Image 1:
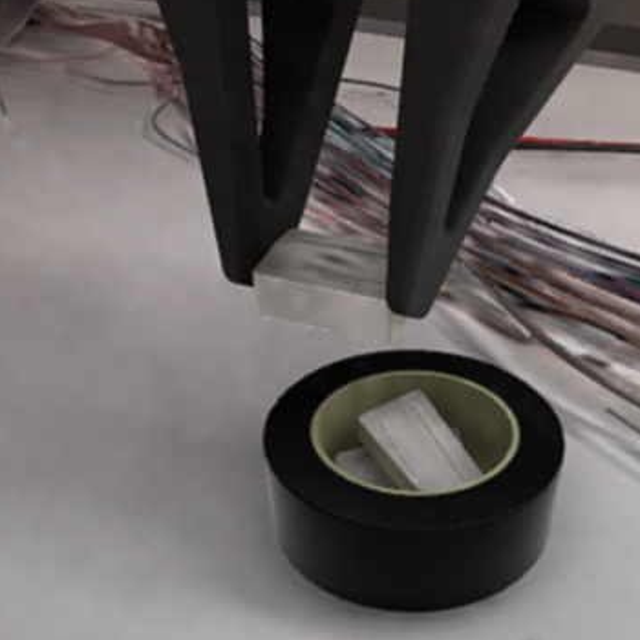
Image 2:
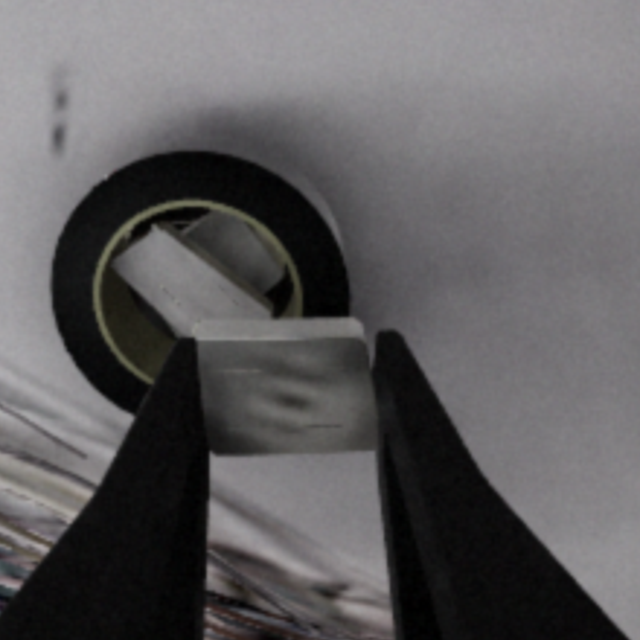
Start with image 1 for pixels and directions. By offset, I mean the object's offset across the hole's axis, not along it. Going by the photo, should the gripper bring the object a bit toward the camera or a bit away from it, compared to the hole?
A bit toward the camera, 11.4 mm.
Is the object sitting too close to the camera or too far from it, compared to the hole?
Too far
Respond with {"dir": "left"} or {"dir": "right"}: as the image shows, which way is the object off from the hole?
{"dir": "left"}
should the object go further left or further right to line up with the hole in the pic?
further right
